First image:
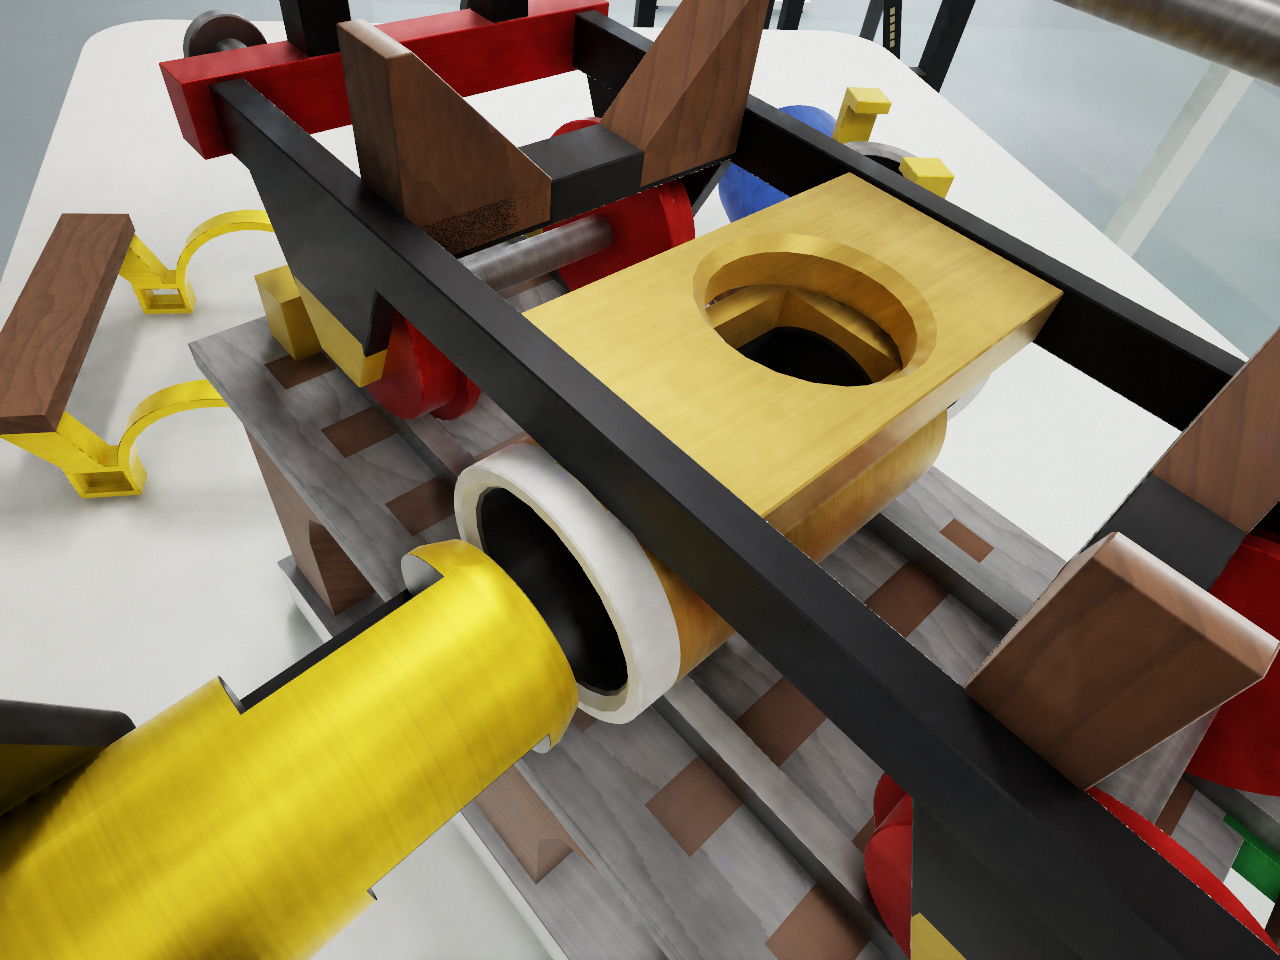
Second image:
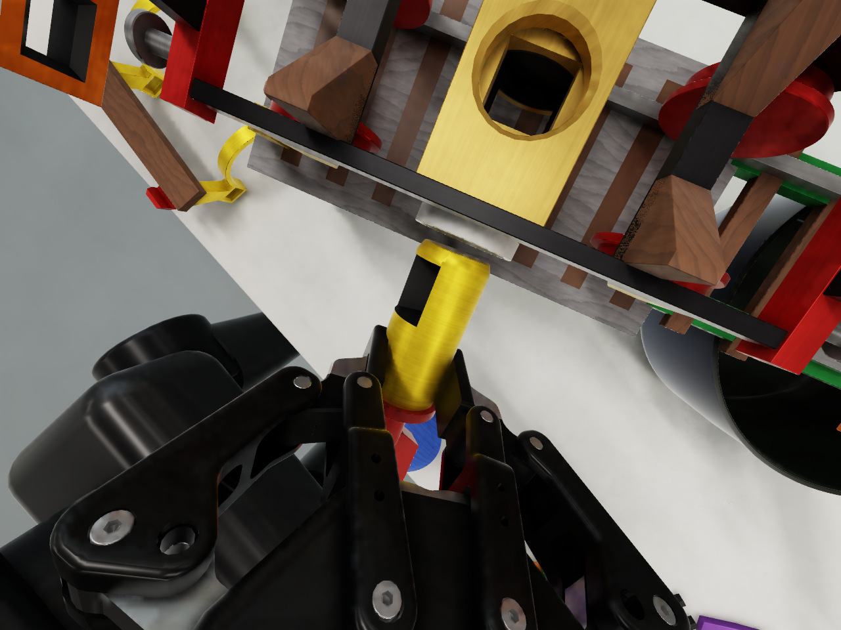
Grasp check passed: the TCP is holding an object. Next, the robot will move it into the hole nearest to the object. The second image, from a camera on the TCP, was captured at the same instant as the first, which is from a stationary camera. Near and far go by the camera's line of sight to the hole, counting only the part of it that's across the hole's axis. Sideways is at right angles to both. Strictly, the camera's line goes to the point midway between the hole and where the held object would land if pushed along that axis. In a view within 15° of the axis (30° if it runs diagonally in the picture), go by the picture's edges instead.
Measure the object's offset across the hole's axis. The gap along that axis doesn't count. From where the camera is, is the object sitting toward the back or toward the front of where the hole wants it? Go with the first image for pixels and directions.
back
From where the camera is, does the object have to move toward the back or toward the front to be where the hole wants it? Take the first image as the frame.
front
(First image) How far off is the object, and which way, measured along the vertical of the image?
1 mm toward the bottom
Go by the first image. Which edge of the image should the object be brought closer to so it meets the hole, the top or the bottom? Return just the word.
top
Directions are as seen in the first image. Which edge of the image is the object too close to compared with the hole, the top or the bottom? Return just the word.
bottom
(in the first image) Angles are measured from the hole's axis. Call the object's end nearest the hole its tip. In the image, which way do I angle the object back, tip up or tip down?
Tip down
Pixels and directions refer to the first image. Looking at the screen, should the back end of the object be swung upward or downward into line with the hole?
upward
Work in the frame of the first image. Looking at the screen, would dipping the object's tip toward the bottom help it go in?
Yes
